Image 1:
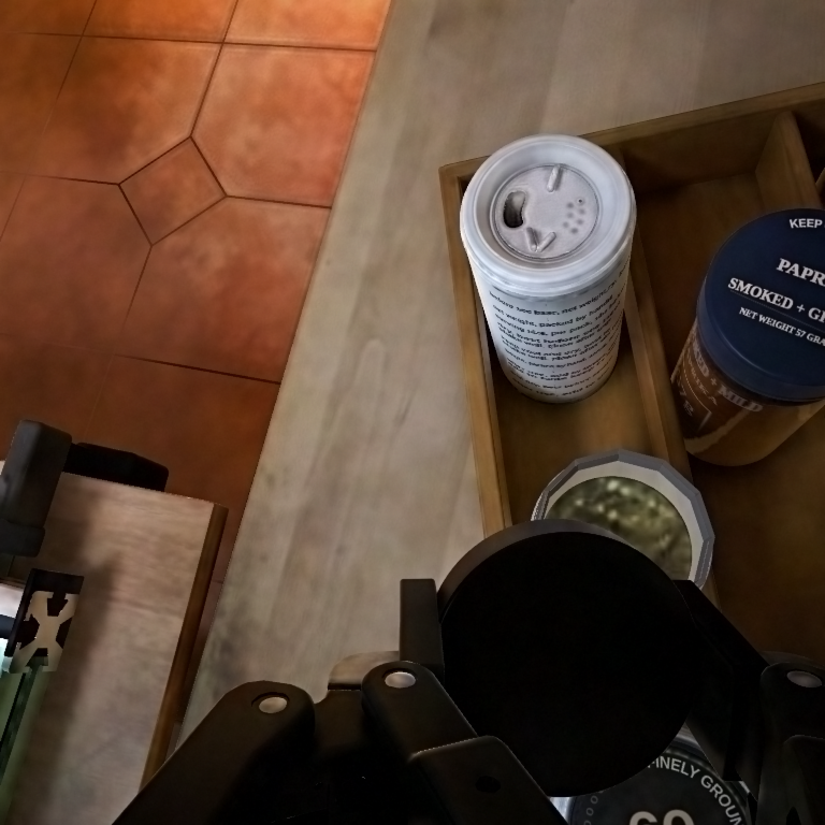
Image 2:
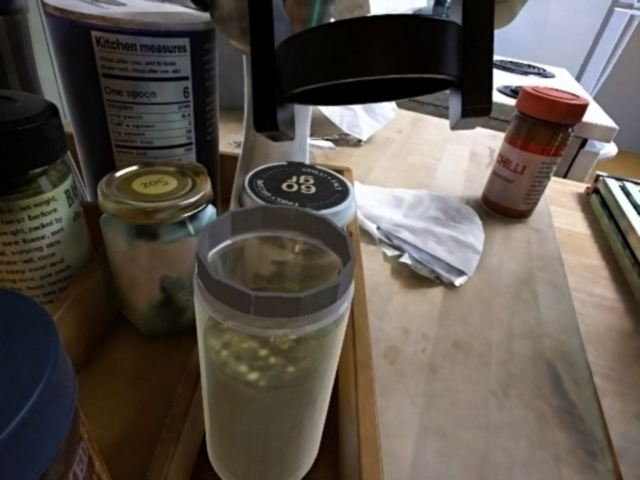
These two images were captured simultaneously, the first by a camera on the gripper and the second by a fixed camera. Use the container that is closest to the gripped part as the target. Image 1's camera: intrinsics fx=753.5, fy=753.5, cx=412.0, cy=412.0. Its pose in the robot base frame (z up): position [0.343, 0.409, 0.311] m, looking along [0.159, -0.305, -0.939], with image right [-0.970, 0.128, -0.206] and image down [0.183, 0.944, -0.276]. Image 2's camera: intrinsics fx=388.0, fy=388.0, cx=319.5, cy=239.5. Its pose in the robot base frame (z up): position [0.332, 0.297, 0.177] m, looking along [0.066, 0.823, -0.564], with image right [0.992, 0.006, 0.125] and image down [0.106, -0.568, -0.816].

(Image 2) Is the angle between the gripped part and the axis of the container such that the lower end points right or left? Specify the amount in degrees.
Right, 12°

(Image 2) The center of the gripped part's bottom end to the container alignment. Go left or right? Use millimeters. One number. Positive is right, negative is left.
-19

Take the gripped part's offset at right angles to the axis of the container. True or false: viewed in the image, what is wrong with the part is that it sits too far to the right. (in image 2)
True

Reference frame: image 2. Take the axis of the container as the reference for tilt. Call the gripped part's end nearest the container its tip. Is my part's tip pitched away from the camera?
No.

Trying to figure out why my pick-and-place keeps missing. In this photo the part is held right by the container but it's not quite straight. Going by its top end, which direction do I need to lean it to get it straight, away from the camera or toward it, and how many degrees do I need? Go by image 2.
Toward the camera, 22°

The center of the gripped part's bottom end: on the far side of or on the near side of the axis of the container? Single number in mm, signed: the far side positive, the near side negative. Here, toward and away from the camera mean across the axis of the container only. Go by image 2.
24

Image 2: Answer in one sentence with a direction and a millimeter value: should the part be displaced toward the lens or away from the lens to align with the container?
It should be displaced 24 mm toward the lens.

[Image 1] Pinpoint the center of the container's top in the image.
(621, 534)

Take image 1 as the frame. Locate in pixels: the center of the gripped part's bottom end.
(551, 642)

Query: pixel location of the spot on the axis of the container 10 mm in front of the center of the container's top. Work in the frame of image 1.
(623, 529)

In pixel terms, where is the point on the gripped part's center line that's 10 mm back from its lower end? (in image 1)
(562, 662)

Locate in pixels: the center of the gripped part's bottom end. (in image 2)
(368, 94)

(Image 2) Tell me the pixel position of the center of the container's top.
(278, 243)

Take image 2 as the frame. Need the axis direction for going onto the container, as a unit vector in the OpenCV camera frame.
[-0.13, 0.82, 0.56]

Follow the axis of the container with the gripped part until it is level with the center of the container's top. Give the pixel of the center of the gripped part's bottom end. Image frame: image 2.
(346, 210)

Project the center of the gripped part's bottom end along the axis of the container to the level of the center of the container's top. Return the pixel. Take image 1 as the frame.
(556, 640)

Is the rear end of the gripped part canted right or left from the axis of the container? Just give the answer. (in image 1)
Right

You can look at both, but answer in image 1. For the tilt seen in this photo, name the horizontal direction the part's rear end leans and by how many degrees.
Right, 13°
